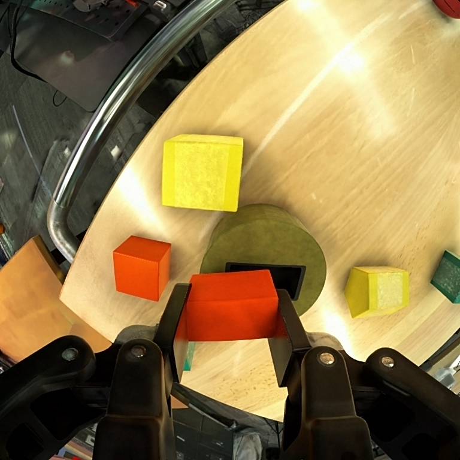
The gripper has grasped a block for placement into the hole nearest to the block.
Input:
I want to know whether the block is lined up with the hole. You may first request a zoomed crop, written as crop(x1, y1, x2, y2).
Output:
crop(60, 190, 280, 410)
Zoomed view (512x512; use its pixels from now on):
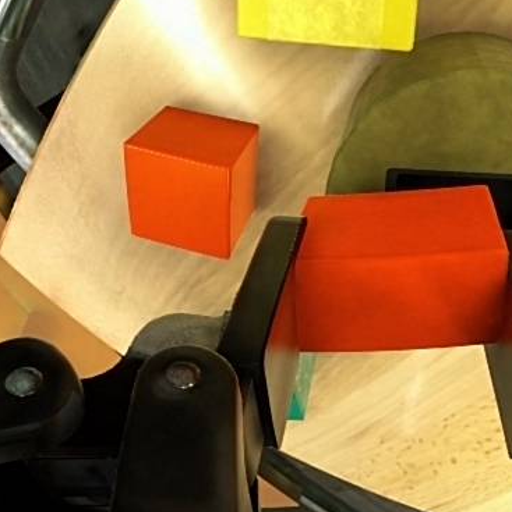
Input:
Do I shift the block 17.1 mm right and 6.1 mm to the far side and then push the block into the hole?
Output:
Not yet. Swing the block's back end 3° to the far side, pivoting on its leading end. Turn it 8° clockwise, as seen from its back end. Then make that move, and push it straight in.
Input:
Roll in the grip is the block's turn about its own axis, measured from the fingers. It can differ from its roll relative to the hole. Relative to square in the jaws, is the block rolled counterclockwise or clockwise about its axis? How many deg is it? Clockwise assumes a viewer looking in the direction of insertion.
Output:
counterclockwise, 9°
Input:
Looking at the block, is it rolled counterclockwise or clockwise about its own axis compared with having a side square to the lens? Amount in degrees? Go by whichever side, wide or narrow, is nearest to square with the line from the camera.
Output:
counterclockwise, 6°
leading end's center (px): [400, 228]
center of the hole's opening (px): [476, 216]
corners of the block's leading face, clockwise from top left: [306, 194], [487, 182], [488, 257], [320, 267]
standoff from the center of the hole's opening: 11.6 mm
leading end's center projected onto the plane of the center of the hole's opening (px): [401, 200]
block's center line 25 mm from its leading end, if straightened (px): [395, 309]
